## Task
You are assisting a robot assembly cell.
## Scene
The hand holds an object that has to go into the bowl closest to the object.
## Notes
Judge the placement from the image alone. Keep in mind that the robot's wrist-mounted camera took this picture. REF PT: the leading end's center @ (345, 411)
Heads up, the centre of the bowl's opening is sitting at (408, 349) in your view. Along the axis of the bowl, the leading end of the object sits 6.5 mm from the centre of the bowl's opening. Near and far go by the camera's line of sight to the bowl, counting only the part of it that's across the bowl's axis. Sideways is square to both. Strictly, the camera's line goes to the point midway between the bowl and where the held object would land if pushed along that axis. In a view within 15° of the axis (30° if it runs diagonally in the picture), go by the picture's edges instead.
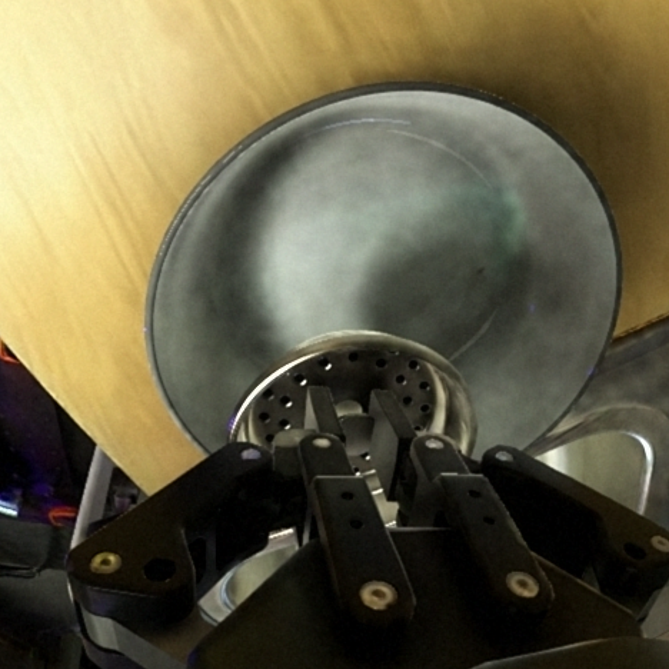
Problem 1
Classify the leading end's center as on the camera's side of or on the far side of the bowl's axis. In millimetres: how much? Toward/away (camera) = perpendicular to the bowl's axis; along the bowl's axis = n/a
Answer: Far side, 12.1 mm

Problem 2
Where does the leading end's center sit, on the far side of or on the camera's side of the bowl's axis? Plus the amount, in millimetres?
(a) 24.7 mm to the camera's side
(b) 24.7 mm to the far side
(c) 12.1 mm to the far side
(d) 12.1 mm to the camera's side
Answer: c

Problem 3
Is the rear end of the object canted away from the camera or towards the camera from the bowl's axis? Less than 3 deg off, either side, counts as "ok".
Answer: Towards

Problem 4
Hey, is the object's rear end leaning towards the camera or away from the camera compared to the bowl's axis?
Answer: Towards
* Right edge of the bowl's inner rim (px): (619, 277)
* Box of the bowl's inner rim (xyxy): [153, 92, 617, 505]
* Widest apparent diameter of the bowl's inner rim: 477 px
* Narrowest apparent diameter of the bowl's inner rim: 401 px
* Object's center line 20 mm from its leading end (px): (354, 447)
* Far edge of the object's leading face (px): (369, 473)
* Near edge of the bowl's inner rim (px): (326, 102)
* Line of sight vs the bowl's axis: 38 deg
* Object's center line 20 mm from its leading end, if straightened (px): (355, 451)
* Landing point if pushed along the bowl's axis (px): (343, 399)
